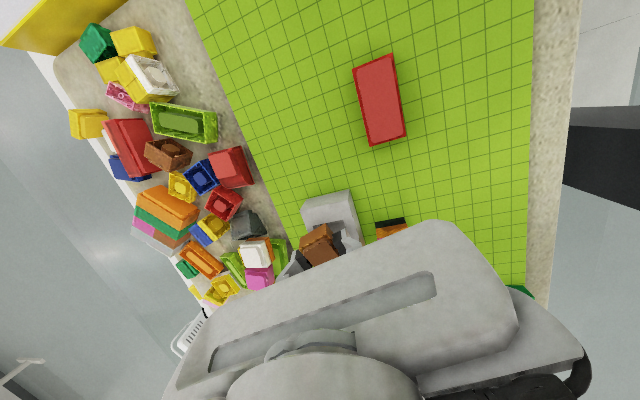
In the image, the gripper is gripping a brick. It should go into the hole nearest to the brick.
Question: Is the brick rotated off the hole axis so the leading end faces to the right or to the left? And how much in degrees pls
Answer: 11 degrees left

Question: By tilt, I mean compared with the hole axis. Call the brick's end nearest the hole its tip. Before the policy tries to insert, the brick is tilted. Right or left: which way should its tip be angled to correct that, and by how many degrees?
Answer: Right, 11 degrees

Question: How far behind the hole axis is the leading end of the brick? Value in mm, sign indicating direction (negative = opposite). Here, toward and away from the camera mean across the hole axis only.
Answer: 4.4

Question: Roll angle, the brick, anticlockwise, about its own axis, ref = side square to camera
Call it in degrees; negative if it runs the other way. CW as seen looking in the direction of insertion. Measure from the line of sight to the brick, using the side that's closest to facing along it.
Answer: 33

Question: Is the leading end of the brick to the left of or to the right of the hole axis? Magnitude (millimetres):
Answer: 9.7 mm left

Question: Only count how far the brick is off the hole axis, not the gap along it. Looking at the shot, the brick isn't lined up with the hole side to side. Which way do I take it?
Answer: Right

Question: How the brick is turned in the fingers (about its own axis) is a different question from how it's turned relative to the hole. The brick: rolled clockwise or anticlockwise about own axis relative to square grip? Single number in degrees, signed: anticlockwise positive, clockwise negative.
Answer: 6

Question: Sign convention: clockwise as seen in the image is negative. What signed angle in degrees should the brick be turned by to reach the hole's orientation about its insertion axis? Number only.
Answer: -16

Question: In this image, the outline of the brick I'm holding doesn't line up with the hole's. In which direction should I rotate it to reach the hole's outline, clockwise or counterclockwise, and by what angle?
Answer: Clockwise, 16°.

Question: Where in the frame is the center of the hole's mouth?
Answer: [332, 236]

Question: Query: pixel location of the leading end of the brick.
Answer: [321, 241]

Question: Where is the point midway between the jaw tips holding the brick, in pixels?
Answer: [322, 244]

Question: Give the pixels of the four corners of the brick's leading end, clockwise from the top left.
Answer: [299, 237], [325, 222], [342, 244], [317, 257]

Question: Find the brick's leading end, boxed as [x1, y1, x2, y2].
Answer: [299, 222, 342, 257]

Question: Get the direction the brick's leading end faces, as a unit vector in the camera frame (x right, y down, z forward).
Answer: [-0.01, -0.41, 0.91]

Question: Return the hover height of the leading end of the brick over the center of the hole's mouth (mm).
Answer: 7.2

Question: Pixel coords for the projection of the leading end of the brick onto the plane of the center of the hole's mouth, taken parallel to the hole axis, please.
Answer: [322, 237]
